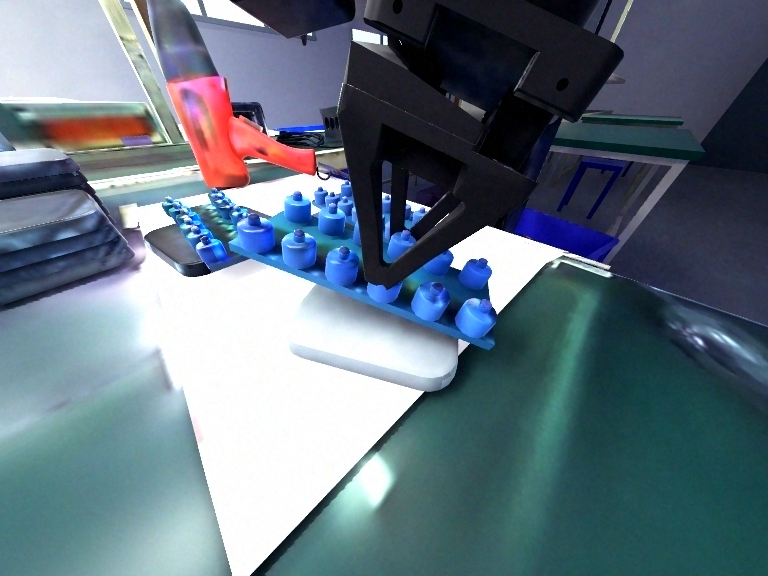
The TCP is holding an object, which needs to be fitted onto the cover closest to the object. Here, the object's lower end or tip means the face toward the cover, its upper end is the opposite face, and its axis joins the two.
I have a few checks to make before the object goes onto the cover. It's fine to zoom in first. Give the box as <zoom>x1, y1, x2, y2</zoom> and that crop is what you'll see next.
<zoom>210, 60, 580, 430</zoom>
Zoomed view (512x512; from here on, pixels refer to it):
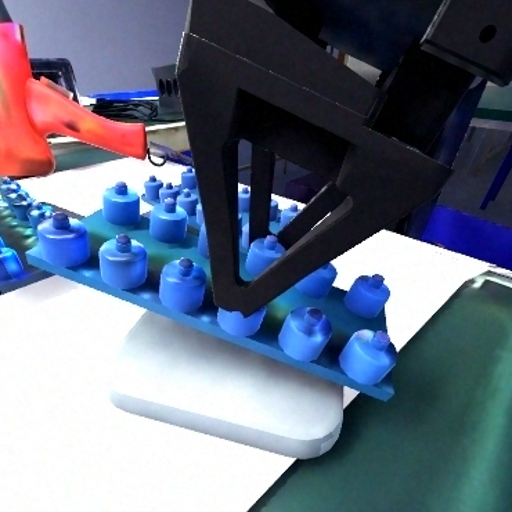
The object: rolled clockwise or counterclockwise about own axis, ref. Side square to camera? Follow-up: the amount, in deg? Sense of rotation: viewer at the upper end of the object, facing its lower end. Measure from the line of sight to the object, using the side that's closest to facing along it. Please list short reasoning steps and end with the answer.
Across its lower end, its midline runs from (74, 234) to (382, 350)
Square to the camera, that would run from (56, 248) to (378, 329)
So it's rolled about 11° clockwise
So: clockwise, 11 deg
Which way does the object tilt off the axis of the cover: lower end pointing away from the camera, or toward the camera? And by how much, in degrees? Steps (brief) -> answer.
Lower end at (223, 290)
10 mm back along its center line: (227, 275)
If it were straight, that would be at (222, 274)
The difference has a component of 0.7 px toward the camera
At about 1.12 px/mm, that's 0.7 / 1.12 = 0.6 mm
Its upper end leans asin(0.6 / 10) = 3° that way, so its lower end points away from the camera
So: away, 3 deg
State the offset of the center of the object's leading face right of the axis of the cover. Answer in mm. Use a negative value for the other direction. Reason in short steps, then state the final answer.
Lower end at (223, 290), cover at (239, 325)
Gap along the axis ≈ 24.5 mm
Pushed straight on, it lands at (224, 326)
Its miss has a component of 15.1 px left
Scale that way ≈ 1.79 px/mm
Offset = 15.1 / 1.79 = 8.4 mm
So: -8.4
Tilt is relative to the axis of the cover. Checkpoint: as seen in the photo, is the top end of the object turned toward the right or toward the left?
right
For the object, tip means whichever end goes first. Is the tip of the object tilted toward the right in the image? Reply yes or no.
no
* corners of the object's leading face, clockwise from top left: (27, 263), (110, 212), (379, 312), (386, 402)
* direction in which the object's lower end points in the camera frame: [-0.22, 0.71, 0.67]
